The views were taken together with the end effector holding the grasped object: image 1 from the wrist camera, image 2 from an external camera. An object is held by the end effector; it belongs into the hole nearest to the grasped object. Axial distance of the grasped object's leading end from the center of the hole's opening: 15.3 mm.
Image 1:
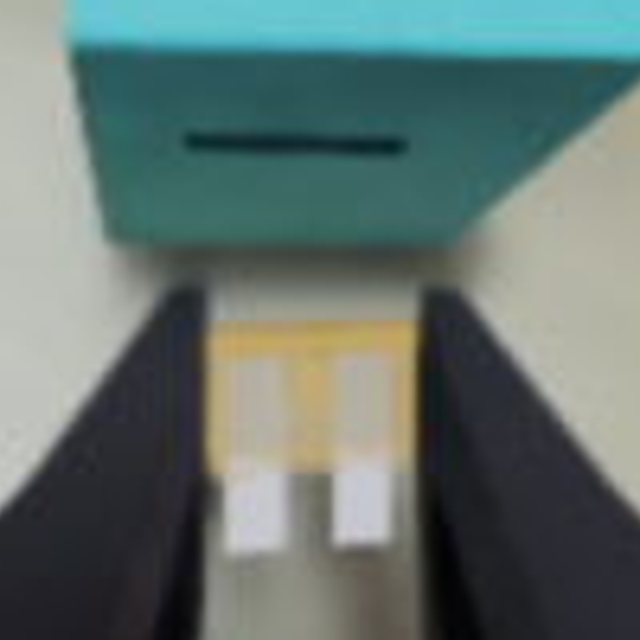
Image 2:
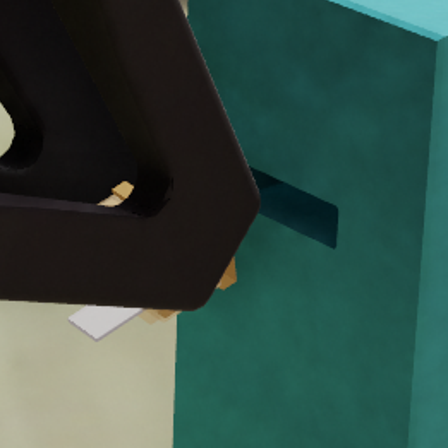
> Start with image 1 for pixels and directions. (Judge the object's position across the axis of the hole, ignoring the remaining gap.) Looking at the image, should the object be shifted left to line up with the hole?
Yes

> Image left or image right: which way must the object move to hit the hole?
Image left

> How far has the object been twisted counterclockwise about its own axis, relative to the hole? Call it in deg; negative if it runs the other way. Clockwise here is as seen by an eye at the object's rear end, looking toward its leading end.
-9

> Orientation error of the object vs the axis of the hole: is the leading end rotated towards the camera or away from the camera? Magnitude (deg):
towards, 17°

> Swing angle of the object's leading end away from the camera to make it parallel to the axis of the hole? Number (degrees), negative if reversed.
17
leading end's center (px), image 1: x=309, y=325
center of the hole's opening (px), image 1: x=297, y=144
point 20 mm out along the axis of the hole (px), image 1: x=299, y=385
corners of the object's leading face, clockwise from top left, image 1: x=193, y=324, x=407, y=316, x=426, y=326, x=204, y=335
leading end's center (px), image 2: x=179, y=230
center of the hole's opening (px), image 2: x=280, y=202
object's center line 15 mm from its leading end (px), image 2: x=76, y=297
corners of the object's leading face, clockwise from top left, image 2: x=123, y=179, x=234, y=252, x=238, y=282, x=127, y=209
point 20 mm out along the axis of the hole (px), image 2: x=141, y=241
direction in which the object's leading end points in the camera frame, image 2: [0.79, -0.50, 0.36]
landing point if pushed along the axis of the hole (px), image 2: x=285, y=200
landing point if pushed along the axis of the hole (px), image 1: x=308, y=143
